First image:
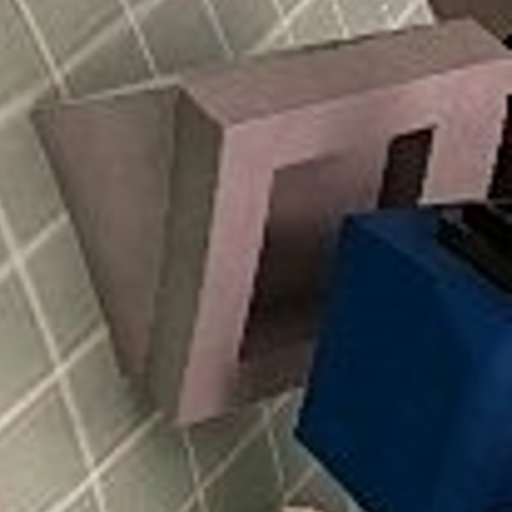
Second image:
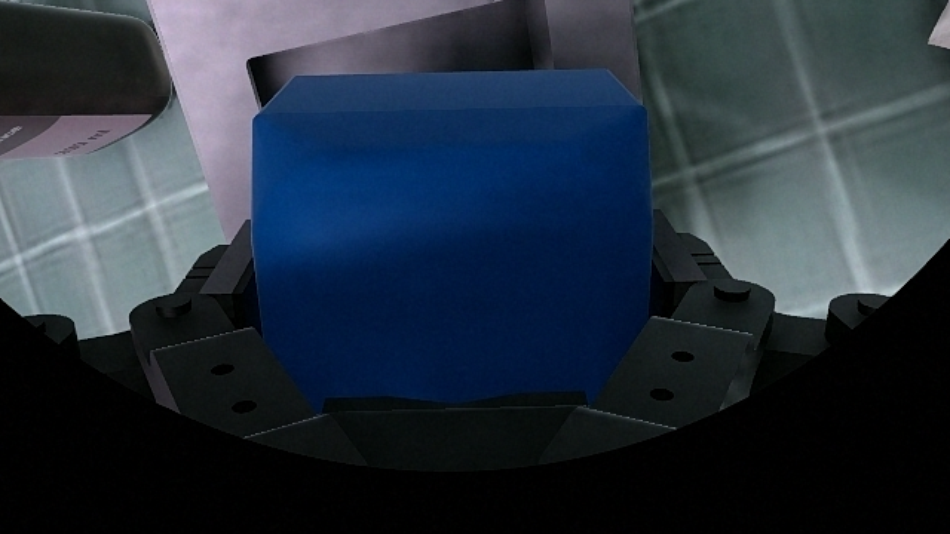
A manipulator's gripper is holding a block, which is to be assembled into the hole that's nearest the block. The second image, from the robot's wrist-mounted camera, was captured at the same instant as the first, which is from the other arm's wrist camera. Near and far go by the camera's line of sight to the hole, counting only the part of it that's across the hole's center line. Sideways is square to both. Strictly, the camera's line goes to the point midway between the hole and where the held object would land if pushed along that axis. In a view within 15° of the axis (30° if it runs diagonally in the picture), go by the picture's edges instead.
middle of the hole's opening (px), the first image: (339, 247)
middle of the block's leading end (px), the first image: (391, 318)
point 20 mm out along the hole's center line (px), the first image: (377, 292)
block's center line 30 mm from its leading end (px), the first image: (461, 376)
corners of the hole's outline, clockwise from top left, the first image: (273, 168), (436, 124), (389, 313), (235, 364)
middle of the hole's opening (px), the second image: (428, 168)
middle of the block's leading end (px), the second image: (455, 224)
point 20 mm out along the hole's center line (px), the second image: (445, 194)
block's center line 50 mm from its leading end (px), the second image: (455, 329)
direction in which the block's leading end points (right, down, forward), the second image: [-0.02, -0.37, 0.93]
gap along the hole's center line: 31 mm
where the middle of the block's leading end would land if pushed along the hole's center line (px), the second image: (427, 180)
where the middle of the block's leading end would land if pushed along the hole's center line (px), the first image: (333, 248)
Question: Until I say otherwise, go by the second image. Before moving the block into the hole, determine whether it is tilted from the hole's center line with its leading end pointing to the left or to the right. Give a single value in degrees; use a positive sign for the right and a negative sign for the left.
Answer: 12
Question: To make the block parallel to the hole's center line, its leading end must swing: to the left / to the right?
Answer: left
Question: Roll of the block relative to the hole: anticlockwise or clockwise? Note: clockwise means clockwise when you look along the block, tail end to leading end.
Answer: clockwise
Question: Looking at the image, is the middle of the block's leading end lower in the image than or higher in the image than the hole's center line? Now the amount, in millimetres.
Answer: lower, 3 mm
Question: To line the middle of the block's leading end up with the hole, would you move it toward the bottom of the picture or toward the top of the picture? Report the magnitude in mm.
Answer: up, 3 mm
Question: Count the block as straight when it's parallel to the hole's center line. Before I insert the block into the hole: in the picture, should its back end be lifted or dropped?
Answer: Dropped
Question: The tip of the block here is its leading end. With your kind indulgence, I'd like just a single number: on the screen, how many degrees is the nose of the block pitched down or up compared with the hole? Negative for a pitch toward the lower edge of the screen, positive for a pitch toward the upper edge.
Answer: -2°
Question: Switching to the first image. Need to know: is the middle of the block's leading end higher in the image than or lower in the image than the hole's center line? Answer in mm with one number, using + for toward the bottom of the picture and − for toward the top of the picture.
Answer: 2
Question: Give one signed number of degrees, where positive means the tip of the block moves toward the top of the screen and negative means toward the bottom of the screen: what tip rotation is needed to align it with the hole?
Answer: 11
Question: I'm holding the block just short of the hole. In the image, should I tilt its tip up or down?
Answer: Up
